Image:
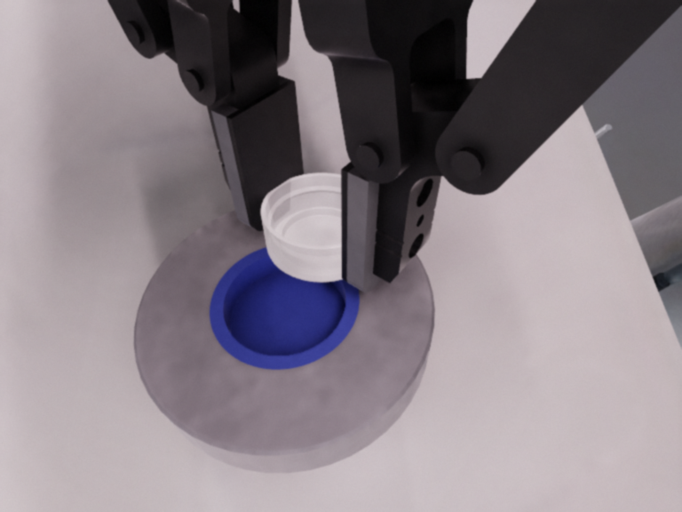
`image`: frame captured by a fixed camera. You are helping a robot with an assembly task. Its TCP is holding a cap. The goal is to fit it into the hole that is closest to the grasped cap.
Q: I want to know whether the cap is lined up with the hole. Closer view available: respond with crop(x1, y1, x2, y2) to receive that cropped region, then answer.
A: crop(130, 80, 490, 440)
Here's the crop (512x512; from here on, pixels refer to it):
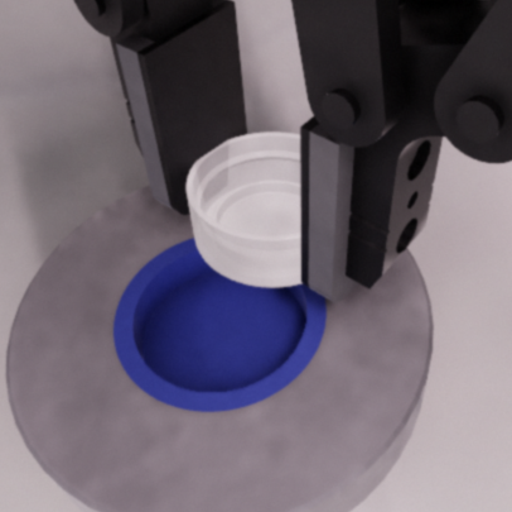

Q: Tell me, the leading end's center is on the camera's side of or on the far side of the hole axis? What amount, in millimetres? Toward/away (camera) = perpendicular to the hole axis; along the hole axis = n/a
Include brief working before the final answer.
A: Leading end at (273, 232), hole at (220, 313)
Gap along the axis ≈ 2.0 mm
Pushed straight in, it lands at (274, 238)
Its miss has a component of 64.3 px away from the camera
Scale that way ≈ 4.07 px/mm
Offset = 64.3 / 4.07 = 15.8 mm
Answer: far side, 15.8 mm

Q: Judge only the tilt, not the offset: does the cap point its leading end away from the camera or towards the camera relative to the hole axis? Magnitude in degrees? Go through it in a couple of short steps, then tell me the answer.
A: If it were straight, the cap would be seen about 41° from end-on
It's seen about 47° from end-on
Its rear end leans 47 - 41 = 6° away from the camera, so its leading end points towards the camera
Answer: towards, 6 degrees

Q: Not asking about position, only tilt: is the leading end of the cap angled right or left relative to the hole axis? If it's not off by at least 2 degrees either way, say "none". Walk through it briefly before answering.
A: Leading end at (273, 232)
10 mm back along its center line: (272, 193)
If it were straight, that would be at (269, 197)
The difference has a component of 4.2 px right
At about 5.26 px/mm, that's 4.2 / 5.26 = 0.8 mm
Its rear end leans asin(0.8 / 10) = 5° that way, so its leading end points left
Answer: left

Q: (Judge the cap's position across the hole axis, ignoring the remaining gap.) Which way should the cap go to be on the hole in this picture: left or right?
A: left

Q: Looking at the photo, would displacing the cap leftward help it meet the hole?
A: Yes

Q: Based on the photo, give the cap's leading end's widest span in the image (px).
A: 157 px

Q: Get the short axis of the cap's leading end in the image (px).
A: 106 px

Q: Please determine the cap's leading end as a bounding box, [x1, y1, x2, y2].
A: [195, 183, 351, 289]

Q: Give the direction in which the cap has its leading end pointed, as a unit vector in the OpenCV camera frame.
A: [-0.02, 0.72, 0.70]

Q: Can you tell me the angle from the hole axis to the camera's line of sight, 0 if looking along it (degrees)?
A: 35 degrees
